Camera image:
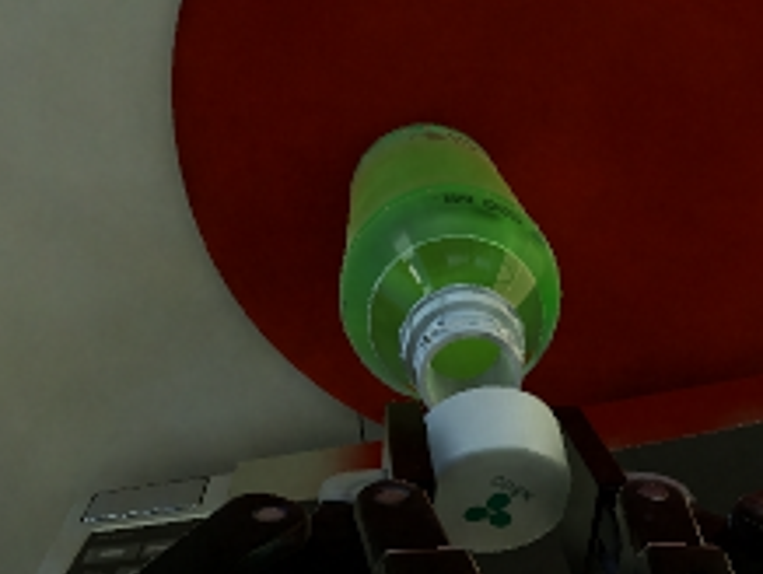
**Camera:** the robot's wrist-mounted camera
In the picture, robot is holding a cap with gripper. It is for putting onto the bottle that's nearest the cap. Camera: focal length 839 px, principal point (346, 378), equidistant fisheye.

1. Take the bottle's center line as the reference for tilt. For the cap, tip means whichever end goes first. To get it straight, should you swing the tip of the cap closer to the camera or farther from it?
farther

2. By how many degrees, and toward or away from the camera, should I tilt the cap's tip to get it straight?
14 degrees, away from the camera.

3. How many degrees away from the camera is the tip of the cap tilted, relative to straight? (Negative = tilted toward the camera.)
-14°
